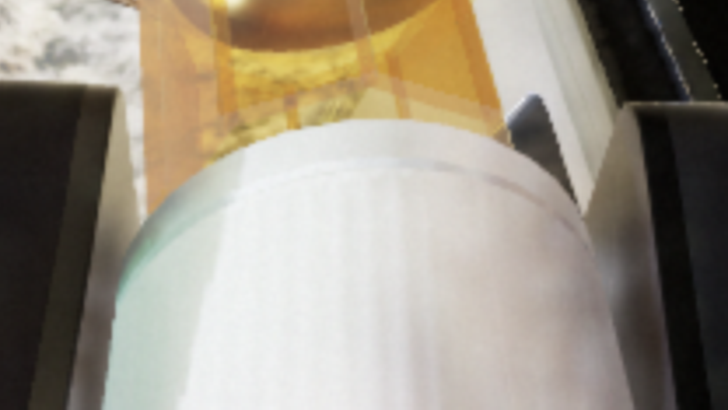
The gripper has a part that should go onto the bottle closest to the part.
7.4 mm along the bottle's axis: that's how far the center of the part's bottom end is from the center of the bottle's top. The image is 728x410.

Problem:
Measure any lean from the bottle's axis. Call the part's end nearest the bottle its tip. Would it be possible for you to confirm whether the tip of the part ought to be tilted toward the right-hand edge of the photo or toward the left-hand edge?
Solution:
It ought to be tilted toward the left-hand edge.

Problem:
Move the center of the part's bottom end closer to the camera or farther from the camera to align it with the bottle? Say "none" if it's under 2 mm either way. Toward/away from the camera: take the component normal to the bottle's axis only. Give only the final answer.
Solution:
none

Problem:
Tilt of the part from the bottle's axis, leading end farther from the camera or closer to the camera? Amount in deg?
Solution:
Farther, 7.1 degrees

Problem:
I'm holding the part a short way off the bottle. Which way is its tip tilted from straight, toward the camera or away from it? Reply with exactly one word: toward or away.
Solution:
away
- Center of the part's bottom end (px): (360, 298)
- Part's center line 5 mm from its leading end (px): (366, 363)
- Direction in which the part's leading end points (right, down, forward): [-0.14, -0.56, 0.82]
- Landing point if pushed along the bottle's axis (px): (343, 204)
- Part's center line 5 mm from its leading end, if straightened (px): (372, 368)
